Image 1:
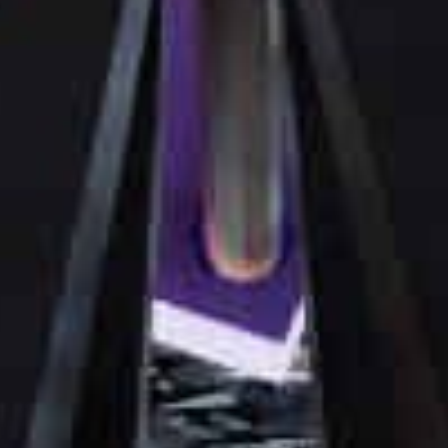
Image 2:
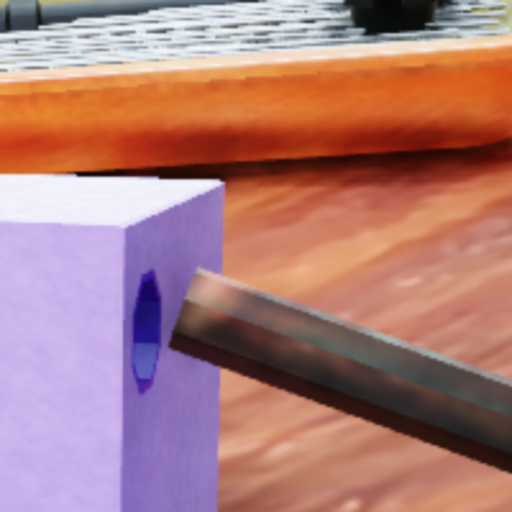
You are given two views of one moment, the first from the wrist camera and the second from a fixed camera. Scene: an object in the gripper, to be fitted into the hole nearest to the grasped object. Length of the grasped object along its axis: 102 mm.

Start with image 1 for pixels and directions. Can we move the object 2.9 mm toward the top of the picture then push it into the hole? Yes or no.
No. Swing the object's rear end 20° toward the bottom of the picture, pivoting on its leading end. Then make that move, and guide it straight in.
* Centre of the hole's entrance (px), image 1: x=242, y=237
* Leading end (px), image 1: x=244, y=254
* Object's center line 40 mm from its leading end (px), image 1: x=236, y=26
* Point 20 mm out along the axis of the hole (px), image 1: x=239, y=194
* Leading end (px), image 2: x=182, y=307
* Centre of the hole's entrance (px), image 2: x=147, y=331
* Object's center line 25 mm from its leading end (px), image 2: x=455, y=405
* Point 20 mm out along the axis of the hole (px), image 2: x=372, y=345
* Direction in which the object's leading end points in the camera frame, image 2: [-0.93, -0.34, 0.15]
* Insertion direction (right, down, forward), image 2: [-0.94, -0.05, 0.33]
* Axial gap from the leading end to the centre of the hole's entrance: 3.5 mm
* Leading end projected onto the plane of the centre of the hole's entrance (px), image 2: x=144, y=305
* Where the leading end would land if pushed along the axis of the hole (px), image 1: x=244, y=261
